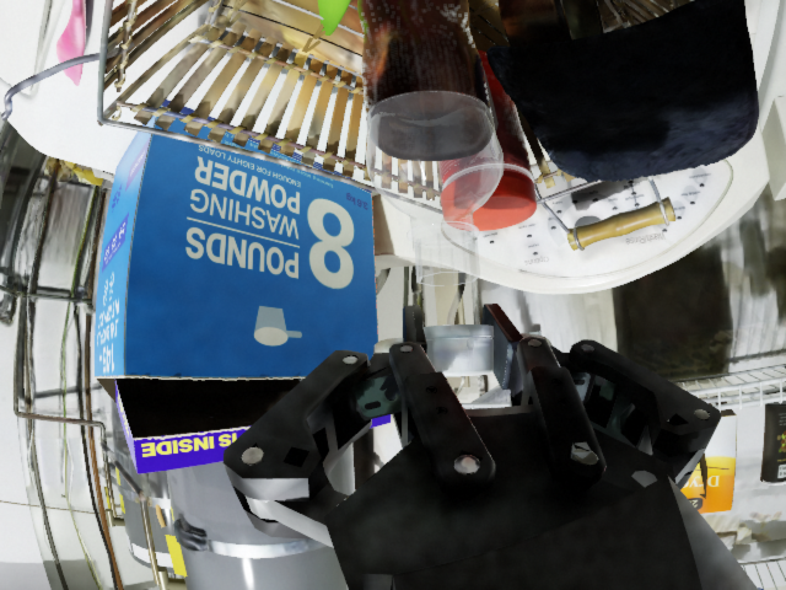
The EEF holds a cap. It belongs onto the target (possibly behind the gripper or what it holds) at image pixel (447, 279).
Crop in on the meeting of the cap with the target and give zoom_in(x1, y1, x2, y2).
zoom_in(380, 230, 550, 400)
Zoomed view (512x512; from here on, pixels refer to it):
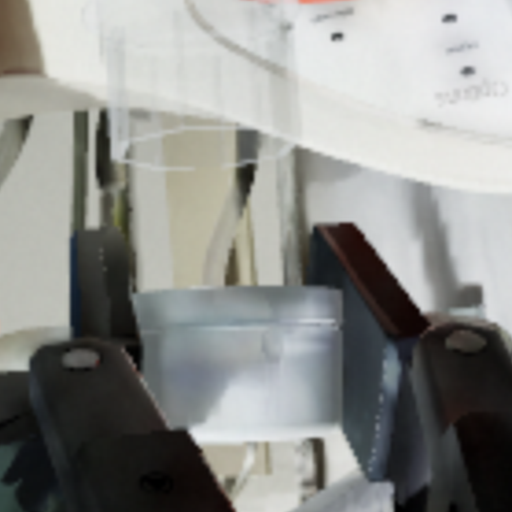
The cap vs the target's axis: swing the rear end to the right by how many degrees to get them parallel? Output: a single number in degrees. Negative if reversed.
2
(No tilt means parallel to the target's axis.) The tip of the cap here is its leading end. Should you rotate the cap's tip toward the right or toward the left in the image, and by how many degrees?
Toward the left, 2°
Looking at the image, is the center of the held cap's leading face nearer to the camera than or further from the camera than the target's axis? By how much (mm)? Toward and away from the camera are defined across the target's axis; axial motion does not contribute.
Can't tell exactly from this view: somewhere between 4 mm further and 14 mm further. I'd look again from closer, or from another side.
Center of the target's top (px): [204, 149]
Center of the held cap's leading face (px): [230, 295]
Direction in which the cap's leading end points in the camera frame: [-0.01, -0.99, 0.17]
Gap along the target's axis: 19 mm
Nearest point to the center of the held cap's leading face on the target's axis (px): [213, 291]
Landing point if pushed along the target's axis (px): [221, 158]
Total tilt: 2°
